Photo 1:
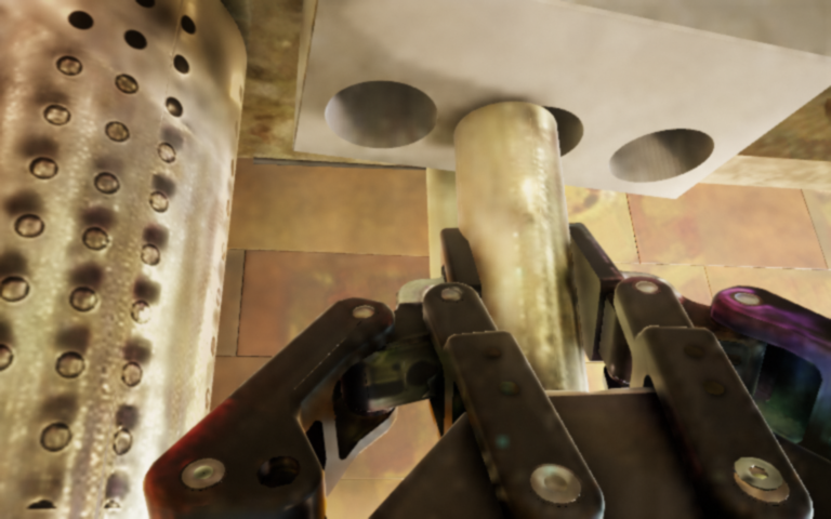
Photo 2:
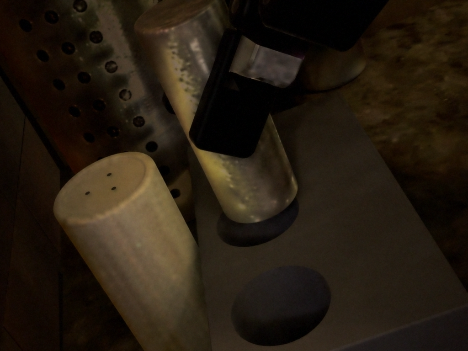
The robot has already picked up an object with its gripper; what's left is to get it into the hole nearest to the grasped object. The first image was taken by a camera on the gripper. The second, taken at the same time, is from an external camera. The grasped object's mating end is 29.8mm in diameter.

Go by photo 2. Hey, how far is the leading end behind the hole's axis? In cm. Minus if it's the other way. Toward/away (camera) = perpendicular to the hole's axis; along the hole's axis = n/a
0.93
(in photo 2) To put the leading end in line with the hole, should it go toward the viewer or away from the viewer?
Toward
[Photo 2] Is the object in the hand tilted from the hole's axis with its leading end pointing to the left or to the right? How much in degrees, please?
Right, 1.3°
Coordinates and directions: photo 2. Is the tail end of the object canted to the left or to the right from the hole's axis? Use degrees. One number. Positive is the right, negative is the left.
-1.3
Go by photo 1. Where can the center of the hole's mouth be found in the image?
(529,138)
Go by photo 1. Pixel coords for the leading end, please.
(504,130)
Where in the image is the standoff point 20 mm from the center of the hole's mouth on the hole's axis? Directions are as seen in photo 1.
(536,197)
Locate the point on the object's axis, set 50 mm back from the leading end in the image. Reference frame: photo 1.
(518,293)
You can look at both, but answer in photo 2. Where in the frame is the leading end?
(260,197)
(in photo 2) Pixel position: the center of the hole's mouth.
(257,216)
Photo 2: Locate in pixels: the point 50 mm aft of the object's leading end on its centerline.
(210,85)
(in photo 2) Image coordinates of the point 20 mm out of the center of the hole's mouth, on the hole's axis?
(239,173)
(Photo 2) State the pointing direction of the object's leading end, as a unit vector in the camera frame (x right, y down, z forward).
[0.36, 0.77, 0.54]
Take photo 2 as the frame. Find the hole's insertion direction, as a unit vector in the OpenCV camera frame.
[0.33, 0.78, 0.53]
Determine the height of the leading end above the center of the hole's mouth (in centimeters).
0.08 cm
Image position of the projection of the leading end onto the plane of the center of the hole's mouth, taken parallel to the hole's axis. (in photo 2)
(261,198)
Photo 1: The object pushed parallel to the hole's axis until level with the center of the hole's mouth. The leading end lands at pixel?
(504,128)
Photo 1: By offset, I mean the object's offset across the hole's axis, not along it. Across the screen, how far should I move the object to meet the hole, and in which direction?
7.0 mm to the right
